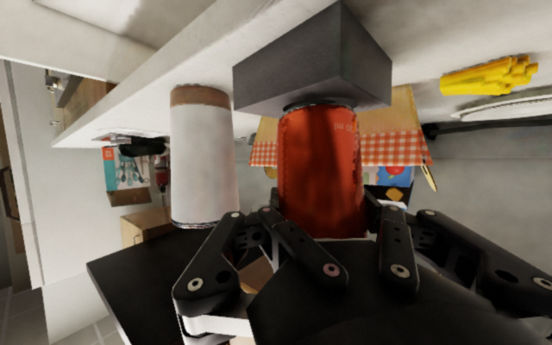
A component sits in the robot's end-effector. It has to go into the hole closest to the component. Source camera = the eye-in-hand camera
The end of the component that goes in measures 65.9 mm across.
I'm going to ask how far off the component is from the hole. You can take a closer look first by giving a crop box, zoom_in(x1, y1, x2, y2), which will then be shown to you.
zoom_in(160, 0, 420, 260)
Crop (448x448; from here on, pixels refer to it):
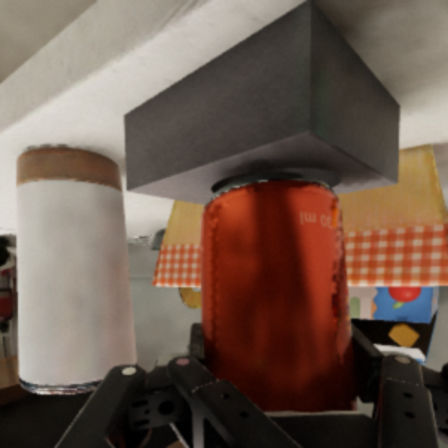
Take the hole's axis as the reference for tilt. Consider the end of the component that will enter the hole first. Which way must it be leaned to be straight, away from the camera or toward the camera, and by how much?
Toward the camera, 13°
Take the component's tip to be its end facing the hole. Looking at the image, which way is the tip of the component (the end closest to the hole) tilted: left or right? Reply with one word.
left
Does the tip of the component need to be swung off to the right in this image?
Yes.
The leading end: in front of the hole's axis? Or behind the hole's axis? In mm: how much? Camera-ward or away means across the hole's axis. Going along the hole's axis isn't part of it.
Unclear from this view: probably between 24.0 mm in front and 10.0 mm in front. A closer look or another angle would help.
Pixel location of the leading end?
(266, 198)
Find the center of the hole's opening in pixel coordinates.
(273, 187)
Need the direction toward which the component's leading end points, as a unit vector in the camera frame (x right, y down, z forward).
[-0.02, -0.99, 0.15]
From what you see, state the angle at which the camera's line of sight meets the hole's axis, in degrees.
77°
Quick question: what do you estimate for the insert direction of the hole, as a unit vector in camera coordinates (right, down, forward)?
[-0.02, -1.00, -0.08]
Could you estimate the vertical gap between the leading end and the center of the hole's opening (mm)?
9.6 mm
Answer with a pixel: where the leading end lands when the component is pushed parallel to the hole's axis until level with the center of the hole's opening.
(266, 178)
